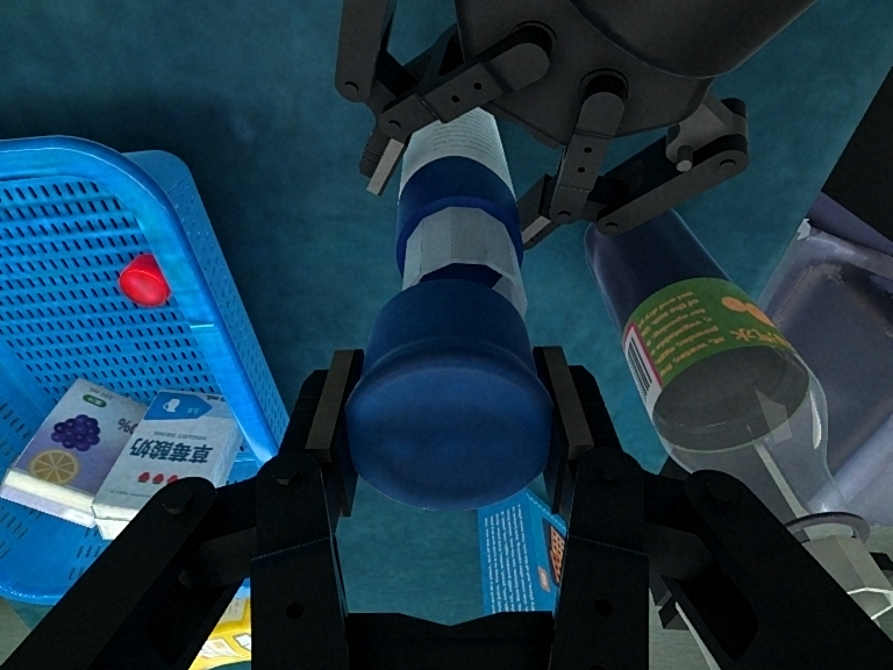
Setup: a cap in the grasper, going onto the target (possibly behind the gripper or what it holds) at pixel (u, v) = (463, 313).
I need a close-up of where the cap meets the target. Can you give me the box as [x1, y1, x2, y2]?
[300, 190, 680, 570]
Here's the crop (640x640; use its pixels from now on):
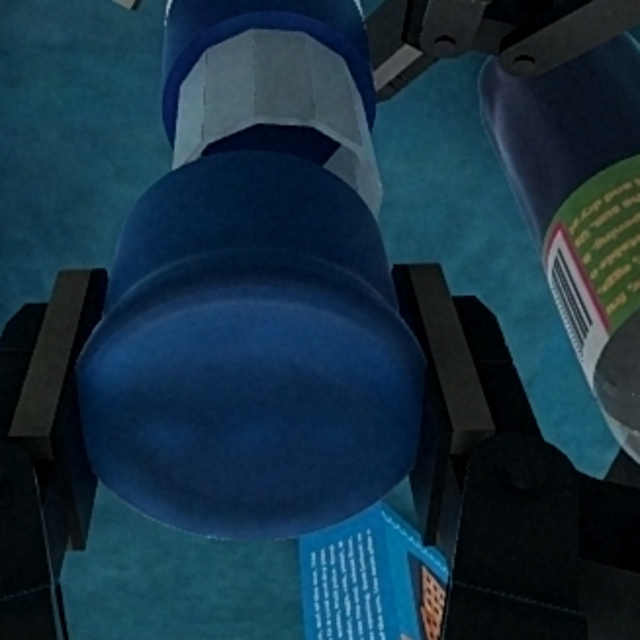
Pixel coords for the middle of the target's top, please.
(275,208)
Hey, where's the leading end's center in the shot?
(250,268)
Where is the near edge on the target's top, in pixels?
(272,114)
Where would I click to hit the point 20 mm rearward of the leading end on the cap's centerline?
(251,346)
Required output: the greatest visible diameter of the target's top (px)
215 px
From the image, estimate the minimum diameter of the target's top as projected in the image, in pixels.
172 px
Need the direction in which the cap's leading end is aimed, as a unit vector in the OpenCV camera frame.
[0.00, -0.56, 0.83]
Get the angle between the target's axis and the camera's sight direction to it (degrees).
36 degrees
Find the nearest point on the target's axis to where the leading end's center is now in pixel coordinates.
(279,269)
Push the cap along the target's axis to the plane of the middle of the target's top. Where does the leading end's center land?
(248,208)
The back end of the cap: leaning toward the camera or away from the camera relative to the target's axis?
Toward
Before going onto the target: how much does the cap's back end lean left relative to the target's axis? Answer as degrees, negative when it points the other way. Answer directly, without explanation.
0
